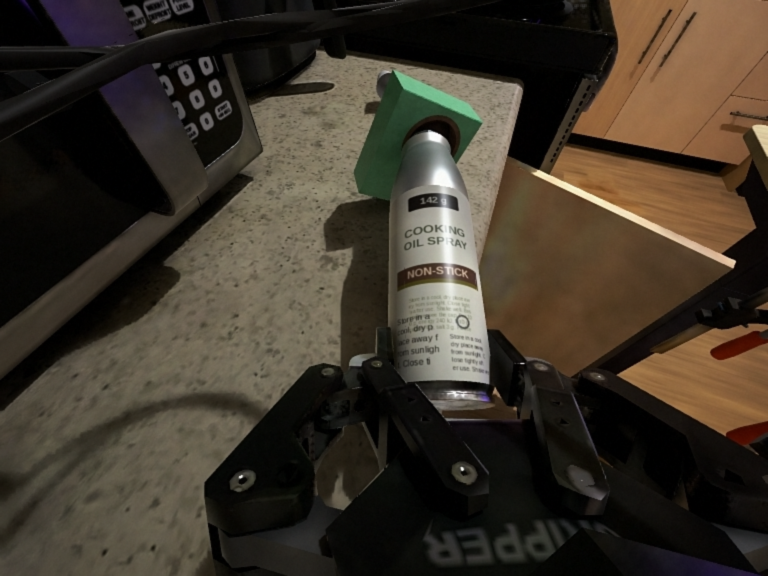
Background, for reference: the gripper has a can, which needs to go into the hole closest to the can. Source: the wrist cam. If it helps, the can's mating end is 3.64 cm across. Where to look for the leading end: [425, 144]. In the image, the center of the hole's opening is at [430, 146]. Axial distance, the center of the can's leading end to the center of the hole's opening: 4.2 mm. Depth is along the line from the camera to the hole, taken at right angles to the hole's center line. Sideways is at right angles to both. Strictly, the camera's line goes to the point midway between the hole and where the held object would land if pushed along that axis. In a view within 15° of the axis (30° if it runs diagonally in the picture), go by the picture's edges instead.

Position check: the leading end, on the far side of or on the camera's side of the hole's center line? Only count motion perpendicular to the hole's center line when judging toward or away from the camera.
camera's side
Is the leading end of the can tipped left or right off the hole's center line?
right
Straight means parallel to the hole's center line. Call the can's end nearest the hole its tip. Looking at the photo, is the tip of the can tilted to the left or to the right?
To the right.
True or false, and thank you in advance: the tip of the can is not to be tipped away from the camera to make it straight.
False
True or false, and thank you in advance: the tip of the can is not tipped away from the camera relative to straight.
True
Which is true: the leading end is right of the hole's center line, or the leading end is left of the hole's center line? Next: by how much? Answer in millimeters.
left, 2.9 mm
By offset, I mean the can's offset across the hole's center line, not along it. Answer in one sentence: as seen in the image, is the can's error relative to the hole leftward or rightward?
Its error is leftward.
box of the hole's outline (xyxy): [405, 120, 456, 170]
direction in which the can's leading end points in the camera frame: [0.02, -0.90, 0.44]
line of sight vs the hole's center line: 36°
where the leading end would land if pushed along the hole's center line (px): [423, 141]
